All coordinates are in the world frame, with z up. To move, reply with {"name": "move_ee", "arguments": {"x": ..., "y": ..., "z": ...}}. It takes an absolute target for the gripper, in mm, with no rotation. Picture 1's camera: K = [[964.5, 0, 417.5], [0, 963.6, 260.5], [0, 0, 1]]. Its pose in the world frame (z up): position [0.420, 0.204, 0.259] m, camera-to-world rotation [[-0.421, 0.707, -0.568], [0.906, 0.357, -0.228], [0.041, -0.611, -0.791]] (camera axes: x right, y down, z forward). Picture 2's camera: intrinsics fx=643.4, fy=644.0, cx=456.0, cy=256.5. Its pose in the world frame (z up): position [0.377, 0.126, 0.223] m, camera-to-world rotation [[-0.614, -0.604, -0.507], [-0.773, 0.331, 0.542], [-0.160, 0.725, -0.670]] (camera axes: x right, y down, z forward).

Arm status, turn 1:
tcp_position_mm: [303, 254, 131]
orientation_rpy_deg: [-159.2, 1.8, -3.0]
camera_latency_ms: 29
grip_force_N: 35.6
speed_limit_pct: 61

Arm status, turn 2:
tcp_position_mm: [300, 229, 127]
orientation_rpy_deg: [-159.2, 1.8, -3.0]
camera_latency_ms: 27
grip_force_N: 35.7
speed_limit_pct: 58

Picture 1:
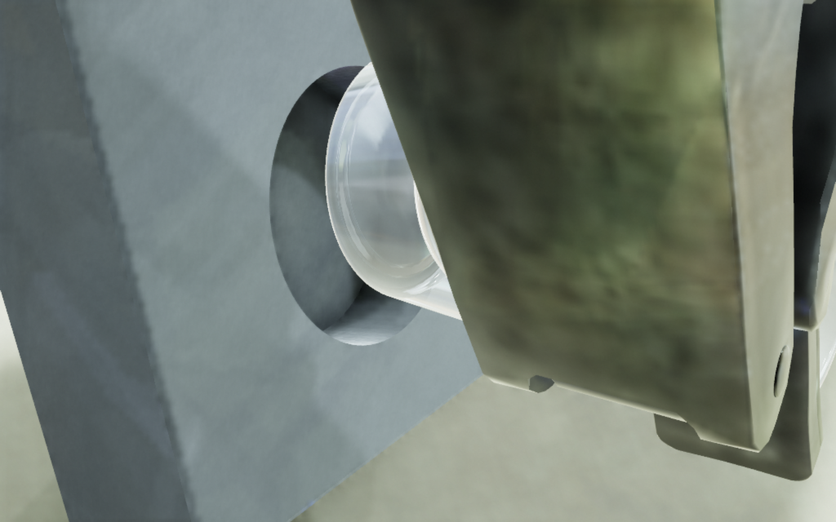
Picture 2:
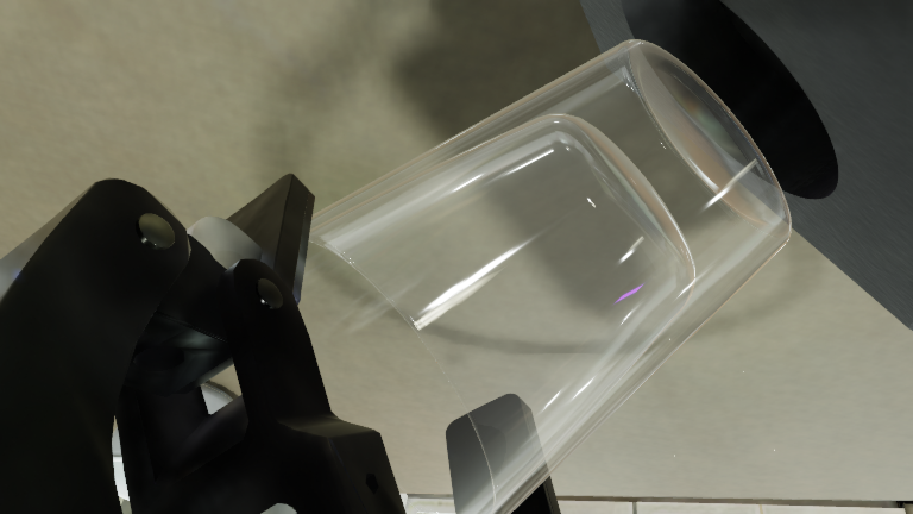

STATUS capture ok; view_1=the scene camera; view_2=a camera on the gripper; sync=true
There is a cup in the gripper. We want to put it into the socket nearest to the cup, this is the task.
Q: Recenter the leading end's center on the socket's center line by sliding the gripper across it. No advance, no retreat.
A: {"name": "move_ee", "arguments": {"x": 305, "y": 231, "z": 124}}
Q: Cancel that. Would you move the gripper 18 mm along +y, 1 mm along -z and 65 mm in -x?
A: {"name": "move_ee", "arguments": {"x": 235, "y": 247, "z": 126}}
